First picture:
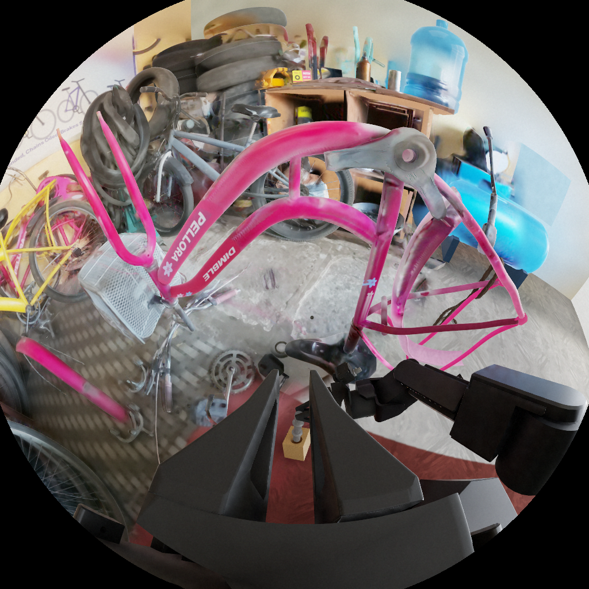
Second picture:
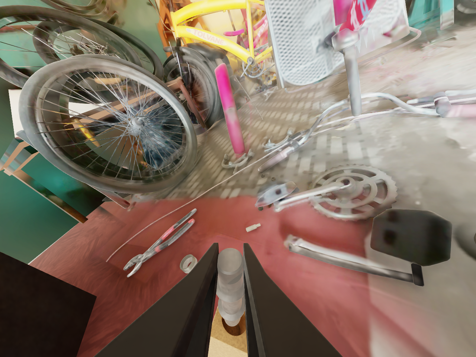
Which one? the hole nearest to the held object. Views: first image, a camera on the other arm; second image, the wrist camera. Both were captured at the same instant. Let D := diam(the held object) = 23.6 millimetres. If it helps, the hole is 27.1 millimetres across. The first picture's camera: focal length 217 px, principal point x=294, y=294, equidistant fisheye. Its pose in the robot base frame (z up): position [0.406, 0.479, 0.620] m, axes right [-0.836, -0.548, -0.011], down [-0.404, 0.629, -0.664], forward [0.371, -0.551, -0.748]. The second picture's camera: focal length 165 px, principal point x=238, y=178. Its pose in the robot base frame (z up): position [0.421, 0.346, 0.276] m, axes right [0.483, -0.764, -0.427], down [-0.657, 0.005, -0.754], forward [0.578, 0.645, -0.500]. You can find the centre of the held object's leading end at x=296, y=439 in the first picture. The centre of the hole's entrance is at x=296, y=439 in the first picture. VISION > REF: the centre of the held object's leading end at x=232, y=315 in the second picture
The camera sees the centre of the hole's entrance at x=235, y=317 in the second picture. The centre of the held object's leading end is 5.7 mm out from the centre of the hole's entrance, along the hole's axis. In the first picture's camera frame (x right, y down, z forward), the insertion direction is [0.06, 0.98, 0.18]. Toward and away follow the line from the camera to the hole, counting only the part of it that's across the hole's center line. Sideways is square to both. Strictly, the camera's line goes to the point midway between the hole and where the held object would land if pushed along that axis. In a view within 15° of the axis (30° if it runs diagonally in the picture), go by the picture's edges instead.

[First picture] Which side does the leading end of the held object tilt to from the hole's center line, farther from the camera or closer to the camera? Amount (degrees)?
Farther, 13°
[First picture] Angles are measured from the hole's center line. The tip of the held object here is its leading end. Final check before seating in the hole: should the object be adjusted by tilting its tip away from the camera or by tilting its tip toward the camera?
It should be adjusted by tilting its tip 13° toward the camera.
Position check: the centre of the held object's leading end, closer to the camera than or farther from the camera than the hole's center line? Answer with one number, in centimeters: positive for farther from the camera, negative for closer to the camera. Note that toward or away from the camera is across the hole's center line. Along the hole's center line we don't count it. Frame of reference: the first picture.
-0.40
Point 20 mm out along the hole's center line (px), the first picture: x=295, y=433
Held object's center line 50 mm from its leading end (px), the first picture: x=297, y=428
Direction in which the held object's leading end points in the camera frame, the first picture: [-0.04, 0.92, 0.39]
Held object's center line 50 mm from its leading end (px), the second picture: x=231, y=295
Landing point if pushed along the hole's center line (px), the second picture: x=231, y=318
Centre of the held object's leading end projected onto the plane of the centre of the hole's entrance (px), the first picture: x=296, y=440
